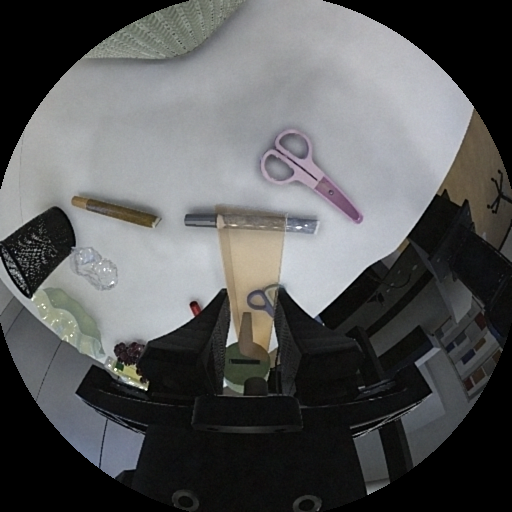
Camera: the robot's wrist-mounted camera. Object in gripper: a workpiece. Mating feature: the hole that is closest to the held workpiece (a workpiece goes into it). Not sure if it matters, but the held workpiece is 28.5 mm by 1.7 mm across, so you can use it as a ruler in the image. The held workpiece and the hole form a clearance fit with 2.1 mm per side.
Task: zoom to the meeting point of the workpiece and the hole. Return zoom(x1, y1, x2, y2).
zoom(200, 280, 330, 410)
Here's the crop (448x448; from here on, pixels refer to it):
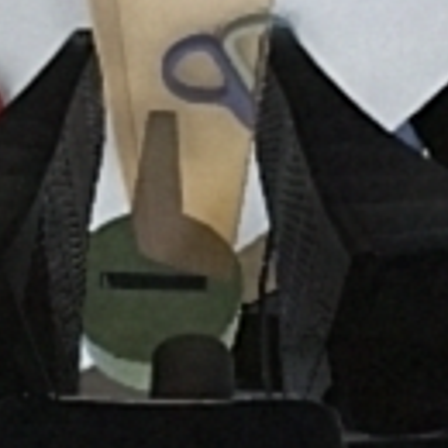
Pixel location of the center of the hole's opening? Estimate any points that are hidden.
(153, 281)
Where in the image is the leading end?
(184, 266)
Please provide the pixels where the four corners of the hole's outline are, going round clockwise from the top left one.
(105, 272), (202, 275), (202, 290), (103, 287)
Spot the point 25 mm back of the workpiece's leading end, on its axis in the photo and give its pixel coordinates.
(182, 239)
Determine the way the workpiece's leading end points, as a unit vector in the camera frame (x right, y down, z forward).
[0.00, 0.76, 0.64]
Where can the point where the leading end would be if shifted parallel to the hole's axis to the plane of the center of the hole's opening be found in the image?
(184, 291)
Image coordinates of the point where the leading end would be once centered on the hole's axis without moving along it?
(150, 256)
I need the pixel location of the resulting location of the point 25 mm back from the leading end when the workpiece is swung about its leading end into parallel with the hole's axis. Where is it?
(183, 228)
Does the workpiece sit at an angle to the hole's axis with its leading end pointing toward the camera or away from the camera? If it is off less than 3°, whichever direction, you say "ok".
Away
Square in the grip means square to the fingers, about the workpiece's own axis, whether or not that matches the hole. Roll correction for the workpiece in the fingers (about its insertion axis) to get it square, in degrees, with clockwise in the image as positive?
-19°
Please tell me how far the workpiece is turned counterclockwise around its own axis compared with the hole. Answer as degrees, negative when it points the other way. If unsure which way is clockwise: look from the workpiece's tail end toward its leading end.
-18
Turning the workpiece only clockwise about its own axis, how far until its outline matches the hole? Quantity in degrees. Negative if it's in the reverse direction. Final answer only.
-18
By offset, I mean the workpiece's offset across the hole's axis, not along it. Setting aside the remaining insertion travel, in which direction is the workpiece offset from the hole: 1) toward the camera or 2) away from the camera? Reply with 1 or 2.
1
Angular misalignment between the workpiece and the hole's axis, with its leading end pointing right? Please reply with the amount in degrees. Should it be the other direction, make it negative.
1
